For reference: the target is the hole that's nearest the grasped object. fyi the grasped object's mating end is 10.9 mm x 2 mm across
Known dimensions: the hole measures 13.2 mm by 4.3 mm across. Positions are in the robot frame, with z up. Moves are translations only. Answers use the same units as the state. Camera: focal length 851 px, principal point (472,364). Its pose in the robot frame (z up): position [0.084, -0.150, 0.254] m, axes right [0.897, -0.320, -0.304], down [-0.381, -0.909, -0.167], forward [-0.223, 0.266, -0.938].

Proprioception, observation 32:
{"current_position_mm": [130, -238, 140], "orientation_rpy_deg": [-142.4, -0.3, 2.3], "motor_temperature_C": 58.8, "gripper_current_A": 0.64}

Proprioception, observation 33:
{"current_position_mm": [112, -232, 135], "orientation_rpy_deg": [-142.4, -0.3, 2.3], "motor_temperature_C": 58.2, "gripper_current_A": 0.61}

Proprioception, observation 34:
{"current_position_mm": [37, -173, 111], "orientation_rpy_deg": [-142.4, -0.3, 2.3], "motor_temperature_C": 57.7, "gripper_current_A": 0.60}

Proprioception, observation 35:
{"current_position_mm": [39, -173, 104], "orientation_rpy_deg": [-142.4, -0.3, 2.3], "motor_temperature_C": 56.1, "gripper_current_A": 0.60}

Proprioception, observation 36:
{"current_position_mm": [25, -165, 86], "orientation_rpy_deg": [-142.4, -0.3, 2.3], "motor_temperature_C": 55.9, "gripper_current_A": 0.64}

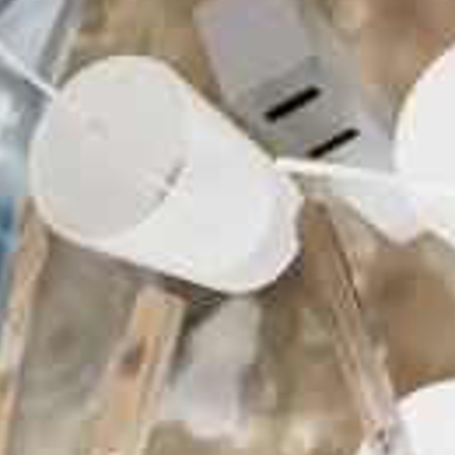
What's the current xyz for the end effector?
[25, -165, 86]
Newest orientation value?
[-142.4, -0.3, 2.3]
